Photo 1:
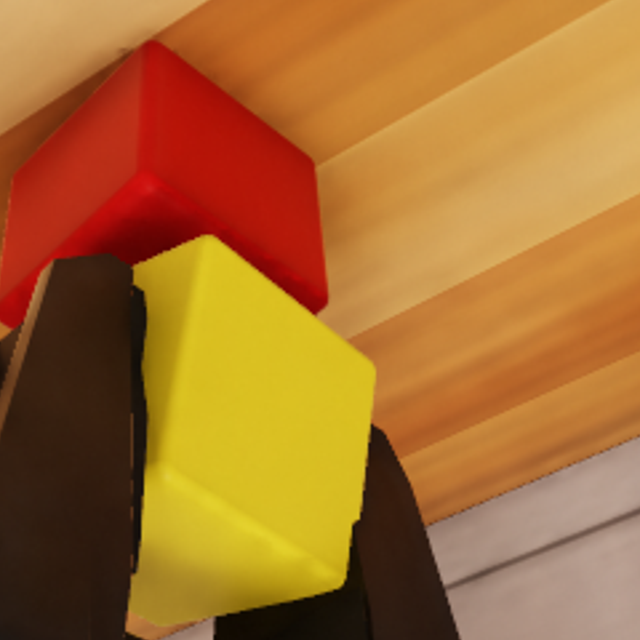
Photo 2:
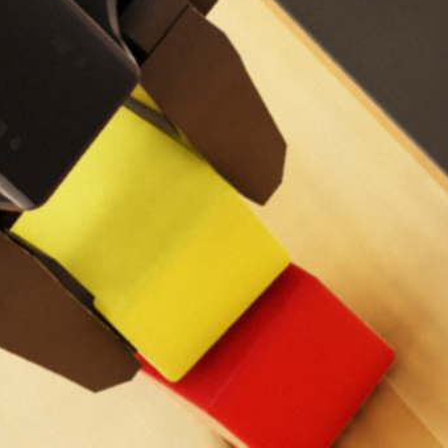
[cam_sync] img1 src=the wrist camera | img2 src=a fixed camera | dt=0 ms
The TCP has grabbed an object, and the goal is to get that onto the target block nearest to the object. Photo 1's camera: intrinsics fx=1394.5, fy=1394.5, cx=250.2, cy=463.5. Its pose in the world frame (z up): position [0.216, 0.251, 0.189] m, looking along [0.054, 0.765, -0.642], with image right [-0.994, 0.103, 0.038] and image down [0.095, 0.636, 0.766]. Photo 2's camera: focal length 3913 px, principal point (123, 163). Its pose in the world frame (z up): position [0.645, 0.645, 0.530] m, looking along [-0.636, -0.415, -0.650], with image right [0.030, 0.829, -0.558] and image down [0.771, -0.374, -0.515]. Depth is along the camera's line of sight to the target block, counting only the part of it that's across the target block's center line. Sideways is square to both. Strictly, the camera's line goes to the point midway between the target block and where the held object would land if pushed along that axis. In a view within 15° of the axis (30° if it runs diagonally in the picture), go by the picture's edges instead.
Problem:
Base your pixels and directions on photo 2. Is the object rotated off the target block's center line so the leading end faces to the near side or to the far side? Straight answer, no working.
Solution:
Far side
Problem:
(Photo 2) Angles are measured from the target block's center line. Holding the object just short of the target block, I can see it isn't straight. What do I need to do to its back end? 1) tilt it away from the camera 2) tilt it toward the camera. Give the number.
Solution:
1
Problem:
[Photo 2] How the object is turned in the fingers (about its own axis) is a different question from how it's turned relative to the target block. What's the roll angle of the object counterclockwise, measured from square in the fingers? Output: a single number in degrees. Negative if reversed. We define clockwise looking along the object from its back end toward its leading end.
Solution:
-6
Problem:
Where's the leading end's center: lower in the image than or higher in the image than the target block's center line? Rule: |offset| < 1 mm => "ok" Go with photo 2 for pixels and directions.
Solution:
Higher
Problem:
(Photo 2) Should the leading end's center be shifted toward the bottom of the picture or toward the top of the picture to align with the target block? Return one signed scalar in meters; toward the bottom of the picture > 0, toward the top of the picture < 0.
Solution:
0.0013
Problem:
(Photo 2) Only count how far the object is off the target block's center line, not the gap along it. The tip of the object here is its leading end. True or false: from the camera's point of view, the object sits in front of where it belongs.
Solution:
False
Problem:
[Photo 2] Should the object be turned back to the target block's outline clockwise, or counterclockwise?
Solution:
counterclockwise
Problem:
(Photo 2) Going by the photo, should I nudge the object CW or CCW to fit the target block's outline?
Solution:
Nudge it 6° CCW.
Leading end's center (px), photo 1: (203, 335)
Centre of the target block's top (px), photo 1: (162, 315)
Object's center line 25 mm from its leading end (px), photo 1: (169, 527)
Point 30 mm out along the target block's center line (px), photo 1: (161, 511)
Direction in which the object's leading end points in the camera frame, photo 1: [0.13, -0.88, 0.46]
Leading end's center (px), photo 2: (182, 275)
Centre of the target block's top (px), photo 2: (212, 312)
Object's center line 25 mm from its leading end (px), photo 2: (128, 216)
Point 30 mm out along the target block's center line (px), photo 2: (115, 224)
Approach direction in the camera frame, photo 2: [0.56, 0.52, 0.65]
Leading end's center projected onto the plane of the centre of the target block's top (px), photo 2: (201, 292)
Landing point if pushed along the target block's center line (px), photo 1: (202, 299)
